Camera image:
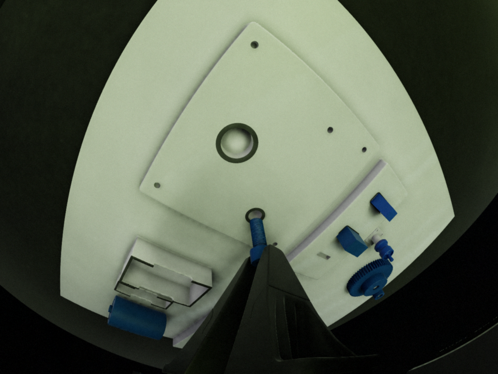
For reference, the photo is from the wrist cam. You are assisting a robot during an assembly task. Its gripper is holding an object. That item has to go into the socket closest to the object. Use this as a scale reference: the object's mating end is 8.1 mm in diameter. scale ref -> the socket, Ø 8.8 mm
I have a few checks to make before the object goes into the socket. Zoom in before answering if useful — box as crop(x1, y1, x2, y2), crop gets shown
crop(220, 190, 320, 290)
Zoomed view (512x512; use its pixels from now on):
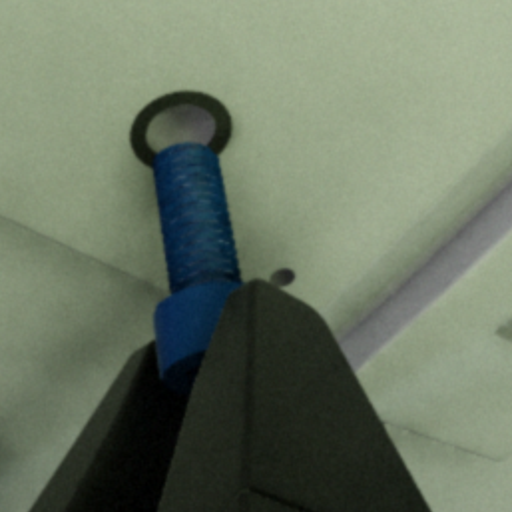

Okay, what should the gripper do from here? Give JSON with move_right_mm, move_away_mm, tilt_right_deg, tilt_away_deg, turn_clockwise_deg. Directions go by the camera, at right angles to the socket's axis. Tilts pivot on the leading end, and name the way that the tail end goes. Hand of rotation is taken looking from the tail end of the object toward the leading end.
{"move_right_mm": 0.4, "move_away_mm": -0.3, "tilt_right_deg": 4, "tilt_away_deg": -13, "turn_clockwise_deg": 0}
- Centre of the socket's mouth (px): (181, 133)
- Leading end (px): (185, 162)
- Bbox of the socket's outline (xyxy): [146, 104, 216, 160]
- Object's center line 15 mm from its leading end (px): (202, 268)
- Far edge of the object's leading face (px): (191, 180)
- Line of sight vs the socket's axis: 39 degrees
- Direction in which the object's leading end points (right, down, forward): [-0.11, -0.70, 0.71]
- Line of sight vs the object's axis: 54 degrees
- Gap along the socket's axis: 0.52 cm
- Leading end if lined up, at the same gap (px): (188, 159)
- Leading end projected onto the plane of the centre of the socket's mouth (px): (178, 135)
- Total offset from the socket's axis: 0.05 cm
